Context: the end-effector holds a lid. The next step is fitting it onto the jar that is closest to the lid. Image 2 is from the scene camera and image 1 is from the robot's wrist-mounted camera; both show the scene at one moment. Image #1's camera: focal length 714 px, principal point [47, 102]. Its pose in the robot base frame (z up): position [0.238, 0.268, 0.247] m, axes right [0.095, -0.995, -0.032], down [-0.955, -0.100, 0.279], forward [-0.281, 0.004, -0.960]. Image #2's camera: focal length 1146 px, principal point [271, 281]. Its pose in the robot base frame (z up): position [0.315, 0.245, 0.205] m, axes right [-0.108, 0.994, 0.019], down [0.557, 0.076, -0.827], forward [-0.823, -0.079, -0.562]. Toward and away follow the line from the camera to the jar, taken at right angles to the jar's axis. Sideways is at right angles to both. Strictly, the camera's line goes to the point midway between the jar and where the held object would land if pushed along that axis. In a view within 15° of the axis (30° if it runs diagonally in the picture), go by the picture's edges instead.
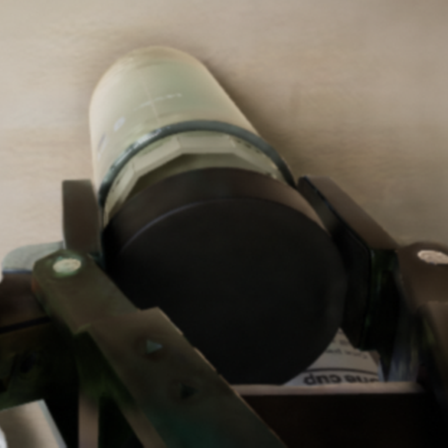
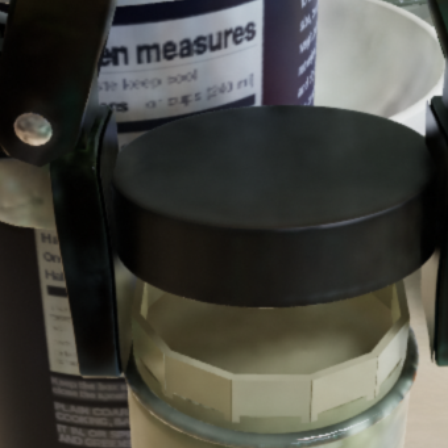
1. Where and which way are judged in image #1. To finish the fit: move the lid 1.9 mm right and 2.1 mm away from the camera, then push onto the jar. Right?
No. That move goes the wrong way. Tilt the lid's rear end 7° toward the camera, pivoting on its leading end. Shift the lid 1.9 mm right and 2.1 mm toward the camera. Then slide it straight on.
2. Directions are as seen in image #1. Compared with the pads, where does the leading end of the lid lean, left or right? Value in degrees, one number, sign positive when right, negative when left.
0
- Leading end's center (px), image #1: [208, 271]
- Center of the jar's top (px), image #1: [205, 237]
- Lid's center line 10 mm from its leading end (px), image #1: [219, 302]
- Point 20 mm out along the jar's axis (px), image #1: [223, 284]
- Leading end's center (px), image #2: [277, 230]
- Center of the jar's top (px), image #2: [269, 294]
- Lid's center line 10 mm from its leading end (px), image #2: [275, 170]
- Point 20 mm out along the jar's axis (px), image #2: [271, 183]
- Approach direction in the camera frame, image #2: [-0.02, 0.83, 0.56]
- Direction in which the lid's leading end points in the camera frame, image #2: [0.03, 0.88, 0.46]
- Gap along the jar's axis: 10.3 mm
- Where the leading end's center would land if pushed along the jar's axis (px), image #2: [275, 285]
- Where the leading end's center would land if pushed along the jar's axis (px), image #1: [199, 248]
